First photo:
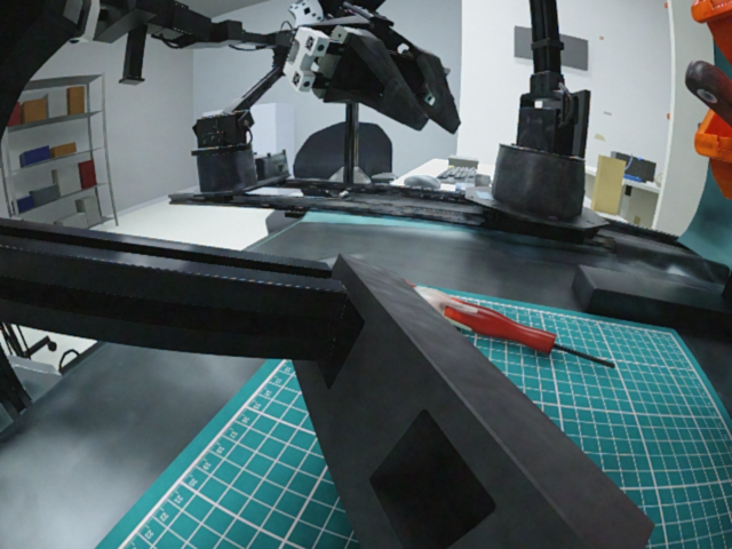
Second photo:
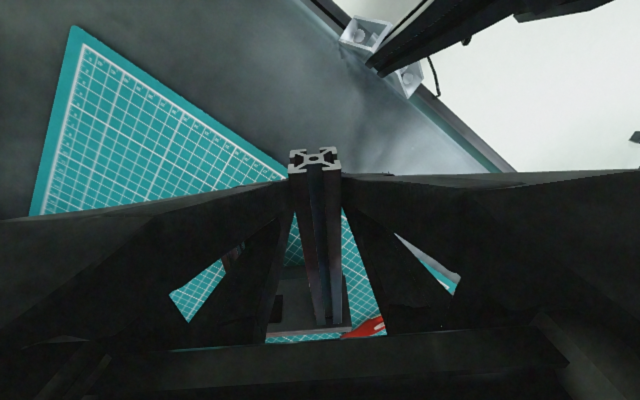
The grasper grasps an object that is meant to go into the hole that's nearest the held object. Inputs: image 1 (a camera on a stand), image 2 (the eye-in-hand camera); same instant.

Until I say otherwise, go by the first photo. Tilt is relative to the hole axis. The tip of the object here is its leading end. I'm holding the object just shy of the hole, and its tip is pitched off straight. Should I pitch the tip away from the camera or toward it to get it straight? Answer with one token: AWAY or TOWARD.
AWAY
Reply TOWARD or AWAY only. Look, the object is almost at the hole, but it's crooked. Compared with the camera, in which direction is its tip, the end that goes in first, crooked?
TOWARD
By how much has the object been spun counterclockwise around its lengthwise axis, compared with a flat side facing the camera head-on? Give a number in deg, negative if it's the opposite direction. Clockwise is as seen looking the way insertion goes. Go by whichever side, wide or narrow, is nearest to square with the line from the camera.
-27
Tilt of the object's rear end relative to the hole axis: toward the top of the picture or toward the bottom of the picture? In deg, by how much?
down, 9°
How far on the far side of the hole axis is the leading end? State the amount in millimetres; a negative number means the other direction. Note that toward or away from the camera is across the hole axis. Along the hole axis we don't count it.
-2
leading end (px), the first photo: [326, 309]
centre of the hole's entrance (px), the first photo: [333, 334]
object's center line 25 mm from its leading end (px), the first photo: [231, 300]
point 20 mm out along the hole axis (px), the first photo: [264, 318]
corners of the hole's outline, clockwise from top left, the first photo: [337, 282], [365, 322], [328, 391], [309, 342]
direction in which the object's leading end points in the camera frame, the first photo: [0.89, 0.12, 0.44]
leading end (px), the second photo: [328, 311]
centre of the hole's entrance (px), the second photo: [327, 304]
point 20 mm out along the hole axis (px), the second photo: [325, 297]
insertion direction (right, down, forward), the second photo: [0.07, 0.66, 0.75]
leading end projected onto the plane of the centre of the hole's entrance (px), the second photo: [328, 312]
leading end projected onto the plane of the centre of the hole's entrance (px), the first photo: [341, 313]
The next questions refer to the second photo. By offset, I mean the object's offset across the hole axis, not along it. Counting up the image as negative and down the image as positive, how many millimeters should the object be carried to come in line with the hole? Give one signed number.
-6 mm
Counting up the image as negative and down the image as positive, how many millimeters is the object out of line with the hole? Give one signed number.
+6 mm
